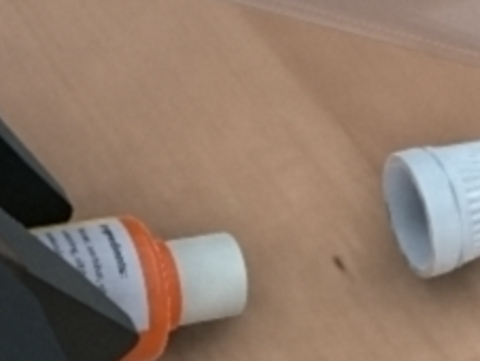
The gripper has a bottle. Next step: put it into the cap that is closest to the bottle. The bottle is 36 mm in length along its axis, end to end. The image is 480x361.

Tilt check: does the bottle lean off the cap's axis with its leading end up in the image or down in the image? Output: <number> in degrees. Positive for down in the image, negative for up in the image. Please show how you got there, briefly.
Leading end at (230, 273)
10 mm back along its center line: (156, 285)
If it were straight, that would be at (155, 294)
The difference has a component of 7.9 px up in the image
At about 7.87 px/mm, that's 7.9 / 7.87 = 1.0 mm
Its back end leans asin(1.0 / 10) = 6° that way, so its leading end points down in the image
Final answer: 6

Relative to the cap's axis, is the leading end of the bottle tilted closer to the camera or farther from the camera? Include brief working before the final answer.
If it were straight, the bottle would be seen about 78° from end-on
It's seen about 69° from end-on
Its back end leans 78 - 69 = 9° closer to the camera, so its leading end points farther from the camera
Final answer: Farther

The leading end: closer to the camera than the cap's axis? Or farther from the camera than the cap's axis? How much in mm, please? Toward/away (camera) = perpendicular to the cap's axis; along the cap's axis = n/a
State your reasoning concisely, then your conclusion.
Leading end at (230, 273), cap at (407, 216)
Gap along the axis ≈ 24.2 mm
Pushed straight in, it lands at (402, 225)
Its miss has a component of 8.0 px farther from the camera
Scale that way ≈ 2.33 px/mm
Offset = 8.0 / 2.33 = 3.4 mm
Final answer: Farther, 3.4 mm
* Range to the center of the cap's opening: 22.5 cm
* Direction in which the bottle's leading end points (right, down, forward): [0.85, -0.15, 0.51]
